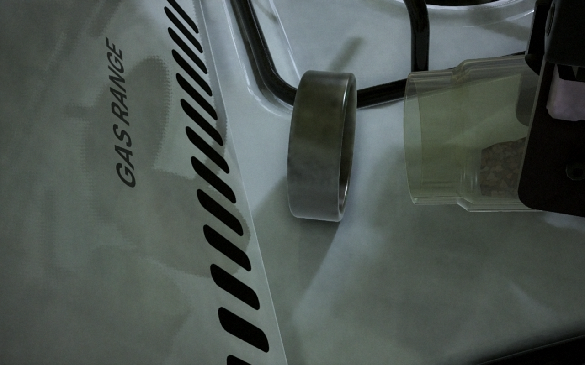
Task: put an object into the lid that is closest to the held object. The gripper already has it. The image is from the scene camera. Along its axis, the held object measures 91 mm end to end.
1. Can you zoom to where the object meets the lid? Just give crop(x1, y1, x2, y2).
crop(325, 0, 585, 260)
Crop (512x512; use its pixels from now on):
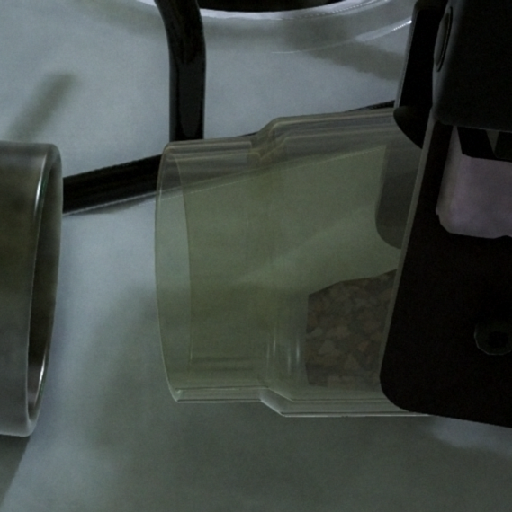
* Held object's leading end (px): [173, 273]
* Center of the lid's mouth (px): [45, 291]
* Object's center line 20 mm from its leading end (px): [316, 266]
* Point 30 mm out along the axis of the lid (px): [251, 309]
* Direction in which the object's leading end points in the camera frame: [-0.95, 0.03, 0.32]
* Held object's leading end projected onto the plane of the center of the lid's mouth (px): [48, 262]
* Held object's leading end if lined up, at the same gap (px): [171, 302]
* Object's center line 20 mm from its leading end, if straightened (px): [314, 284]
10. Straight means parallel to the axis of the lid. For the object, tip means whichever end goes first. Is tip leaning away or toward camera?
away
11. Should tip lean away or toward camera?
toward
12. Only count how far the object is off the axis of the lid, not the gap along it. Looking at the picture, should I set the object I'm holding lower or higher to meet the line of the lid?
lower
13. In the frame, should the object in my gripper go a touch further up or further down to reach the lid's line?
down
